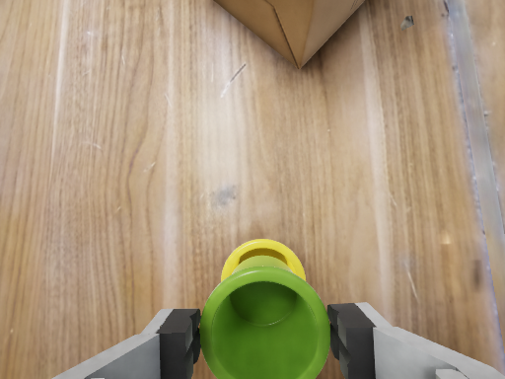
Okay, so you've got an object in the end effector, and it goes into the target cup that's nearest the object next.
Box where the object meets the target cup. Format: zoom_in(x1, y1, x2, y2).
zoom_in(170, 200, 340, 370)
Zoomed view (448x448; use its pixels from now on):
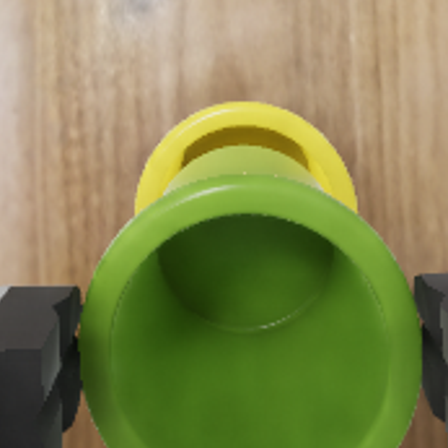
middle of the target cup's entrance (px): (245, 219)
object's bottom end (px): (244, 237)
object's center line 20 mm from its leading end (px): (246, 292)
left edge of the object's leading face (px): (152, 237)
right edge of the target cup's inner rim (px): (338, 220)
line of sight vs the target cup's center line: 19°
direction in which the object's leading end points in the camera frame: [0.03, 0.01, 1.00]
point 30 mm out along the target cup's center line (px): (246, 275)
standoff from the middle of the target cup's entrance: 17 mm
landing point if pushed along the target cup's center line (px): (244, 210)
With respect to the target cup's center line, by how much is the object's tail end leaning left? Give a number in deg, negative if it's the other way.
-1
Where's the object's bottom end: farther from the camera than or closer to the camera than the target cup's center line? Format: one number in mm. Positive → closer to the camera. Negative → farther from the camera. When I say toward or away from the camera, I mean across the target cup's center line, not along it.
2
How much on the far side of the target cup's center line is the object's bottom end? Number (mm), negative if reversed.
-2
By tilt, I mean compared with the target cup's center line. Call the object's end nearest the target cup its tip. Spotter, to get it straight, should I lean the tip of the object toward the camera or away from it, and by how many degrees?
Away from the camera, 5°
